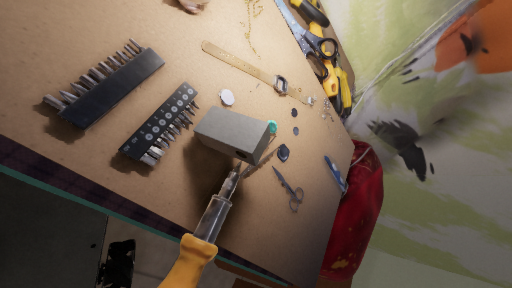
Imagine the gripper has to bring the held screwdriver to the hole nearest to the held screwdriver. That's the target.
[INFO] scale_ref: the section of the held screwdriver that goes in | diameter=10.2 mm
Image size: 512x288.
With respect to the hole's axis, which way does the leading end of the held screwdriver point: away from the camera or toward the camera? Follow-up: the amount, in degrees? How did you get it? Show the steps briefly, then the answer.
If it were straight, the held screwdriver would be seen about 73° from end-on
It's seen about 68° from end-on
Its back end leans 73 - 68 = 5° toward the camera, so its leading end points away from the camera
=> away, 5°
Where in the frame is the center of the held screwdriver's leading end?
[241, 161]
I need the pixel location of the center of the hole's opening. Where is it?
[241, 154]
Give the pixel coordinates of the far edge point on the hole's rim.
[240, 156]
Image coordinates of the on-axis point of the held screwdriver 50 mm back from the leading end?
[216, 212]
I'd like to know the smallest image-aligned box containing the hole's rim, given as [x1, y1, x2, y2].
[235, 151, 246, 158]
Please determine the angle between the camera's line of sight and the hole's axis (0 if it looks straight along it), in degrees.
71°
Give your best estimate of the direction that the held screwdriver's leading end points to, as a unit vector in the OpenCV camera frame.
[0.37, -0.79, 0.50]
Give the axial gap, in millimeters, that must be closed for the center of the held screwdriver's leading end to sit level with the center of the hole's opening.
3.3 mm
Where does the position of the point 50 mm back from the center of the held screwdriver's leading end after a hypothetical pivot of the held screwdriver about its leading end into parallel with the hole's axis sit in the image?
[212, 211]
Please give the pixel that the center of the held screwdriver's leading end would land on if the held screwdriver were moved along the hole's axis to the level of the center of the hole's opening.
[243, 158]
